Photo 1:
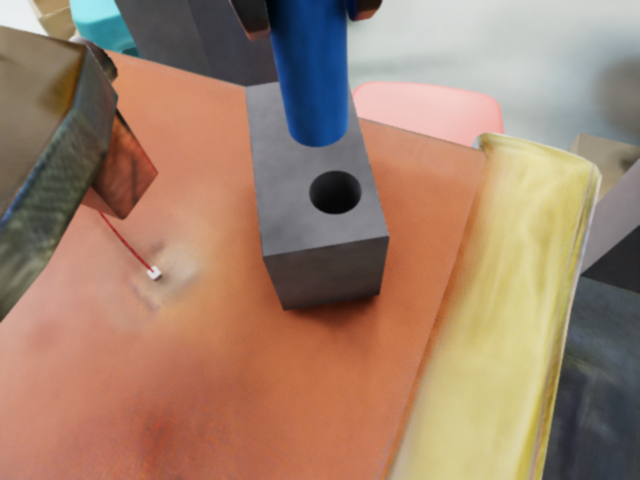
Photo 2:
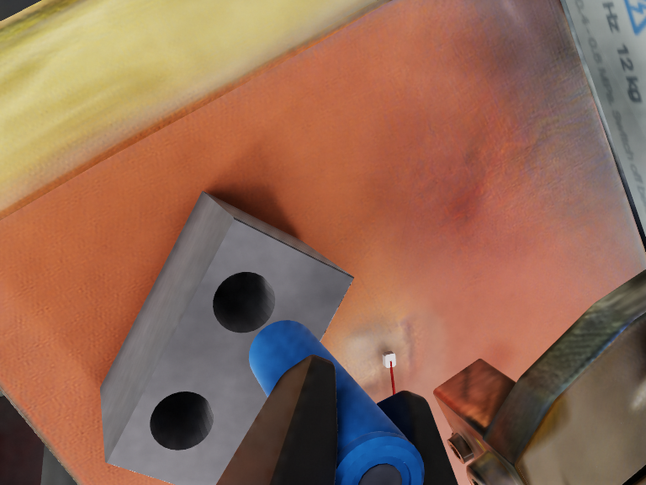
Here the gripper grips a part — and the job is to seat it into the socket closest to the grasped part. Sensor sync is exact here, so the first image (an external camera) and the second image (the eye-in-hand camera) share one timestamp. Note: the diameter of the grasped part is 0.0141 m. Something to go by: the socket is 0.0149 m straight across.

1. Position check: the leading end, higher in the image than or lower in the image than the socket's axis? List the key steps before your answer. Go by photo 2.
Leading end at (281, 351), socket at (244, 302)
Gap along the axis ≈ 26.0 mm
Pushed straight in, it lands at (252, 313)
Its miss has a component of 11.3 px down in the image
Scale that way ≈ 4.04 px/mm
Offset = 11.3 / 4.04 = 2.8 mm
Answer: Lower
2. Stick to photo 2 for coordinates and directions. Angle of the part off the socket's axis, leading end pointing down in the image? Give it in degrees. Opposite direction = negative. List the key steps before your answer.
Leading end at (281, 351)
30 mm back along its center line: (331, 419)
If it were straight, that would be at (331, 416)
The difference has a component of 3.1 px down in the image
At about 5.63 px/mm, that's 3.1 / 5.63 = 0.6 mm
Its back end leans asin(0.6 / 30) = 1° that way, so its leading end points up in the image
Answer: -1
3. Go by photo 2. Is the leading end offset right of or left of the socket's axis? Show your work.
Leading end at (281, 351), socket at (244, 302)
Gap along the axis ≈ 26.0 mm
Pushed straight in, it lands at (252, 313)
Its miss has a component of 7.8 px right
Scale that way ≈ 4.16 px/mm
Offset = 7.8 / 4.16 = 1.9 mm
Answer: Right
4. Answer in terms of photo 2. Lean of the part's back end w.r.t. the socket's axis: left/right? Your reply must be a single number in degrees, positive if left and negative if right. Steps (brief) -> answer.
Leading end at (281, 351)
30 mm back along its center line: (331, 419)
If it were straight, that would be at (331, 416)
The difference has a component of 0.3 px right
At about 5.84 px/mm, that's 0.3 / 5.84 = 0.1 mm
Its back end leans asin(0.1 / 30) = 0° that way
Answer: 0
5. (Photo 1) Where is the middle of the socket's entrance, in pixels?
(335, 191)
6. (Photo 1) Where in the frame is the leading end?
(318, 126)
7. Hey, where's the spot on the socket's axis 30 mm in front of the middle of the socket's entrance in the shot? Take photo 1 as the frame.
(331, 116)
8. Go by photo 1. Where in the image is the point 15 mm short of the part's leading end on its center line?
(312, 74)
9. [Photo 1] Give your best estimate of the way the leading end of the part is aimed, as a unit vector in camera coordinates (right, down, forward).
[0.07, 0.48, 0.88]
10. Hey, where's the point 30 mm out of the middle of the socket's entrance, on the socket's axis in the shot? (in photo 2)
(278, 346)
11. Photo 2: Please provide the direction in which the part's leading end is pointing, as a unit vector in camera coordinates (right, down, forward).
[-0.33, -0.23, 0.92]
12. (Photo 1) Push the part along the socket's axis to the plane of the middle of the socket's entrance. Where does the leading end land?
(324, 189)
